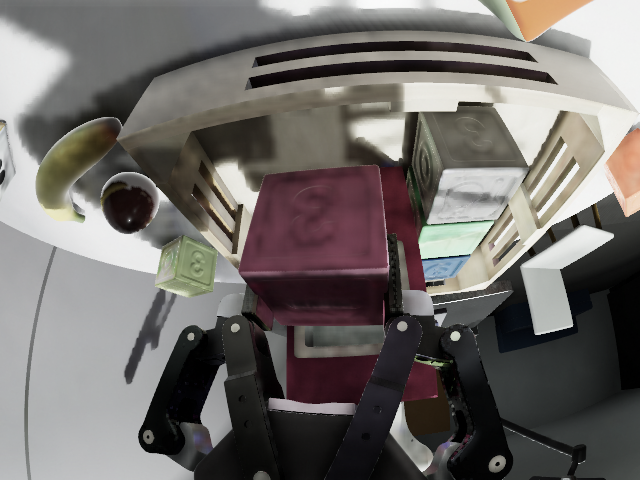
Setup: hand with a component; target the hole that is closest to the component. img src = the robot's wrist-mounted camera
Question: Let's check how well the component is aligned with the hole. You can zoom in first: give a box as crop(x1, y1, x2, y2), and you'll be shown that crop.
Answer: crop(240, 130, 490, 380)
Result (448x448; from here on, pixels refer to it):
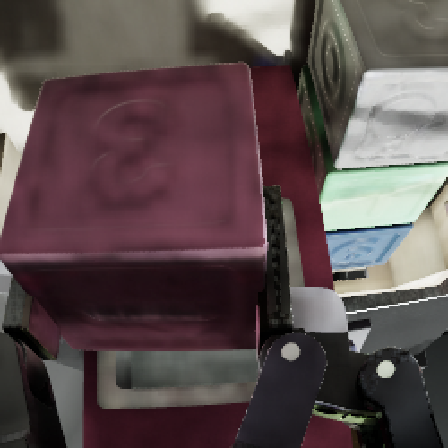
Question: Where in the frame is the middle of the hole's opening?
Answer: (201, 299)
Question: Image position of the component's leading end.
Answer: (167, 268)
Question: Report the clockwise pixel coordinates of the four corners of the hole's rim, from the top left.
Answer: (116, 226), (276, 214), (295, 378), (116, 389)
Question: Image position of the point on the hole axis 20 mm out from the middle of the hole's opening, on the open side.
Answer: (199, 280)
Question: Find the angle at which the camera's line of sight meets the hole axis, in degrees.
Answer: 16
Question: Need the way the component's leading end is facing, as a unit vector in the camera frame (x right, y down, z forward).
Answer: [0.17, 0.59, 0.79]
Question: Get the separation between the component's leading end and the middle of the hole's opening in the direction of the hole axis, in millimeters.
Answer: 16
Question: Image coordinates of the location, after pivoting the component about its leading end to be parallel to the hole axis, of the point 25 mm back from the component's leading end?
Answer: (158, 236)
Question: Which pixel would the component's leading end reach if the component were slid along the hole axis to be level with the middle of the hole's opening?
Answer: (172, 285)
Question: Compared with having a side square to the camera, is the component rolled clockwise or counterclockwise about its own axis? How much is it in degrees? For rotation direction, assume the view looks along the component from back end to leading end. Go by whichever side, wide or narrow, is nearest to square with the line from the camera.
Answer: 16° clockwise
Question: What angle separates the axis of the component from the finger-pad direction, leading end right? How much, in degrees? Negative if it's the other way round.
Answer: 0
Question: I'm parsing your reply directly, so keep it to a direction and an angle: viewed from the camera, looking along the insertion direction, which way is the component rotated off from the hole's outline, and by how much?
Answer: clockwise 3°
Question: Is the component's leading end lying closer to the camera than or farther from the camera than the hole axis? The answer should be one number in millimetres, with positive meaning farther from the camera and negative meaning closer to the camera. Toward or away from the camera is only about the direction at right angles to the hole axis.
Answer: 7
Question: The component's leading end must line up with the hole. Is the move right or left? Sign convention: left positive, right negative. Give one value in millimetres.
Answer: -8
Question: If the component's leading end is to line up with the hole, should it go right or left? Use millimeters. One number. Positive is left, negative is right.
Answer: -8
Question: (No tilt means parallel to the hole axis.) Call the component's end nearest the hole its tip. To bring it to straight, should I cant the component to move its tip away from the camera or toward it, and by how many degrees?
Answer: Tip away from the camera, 10°
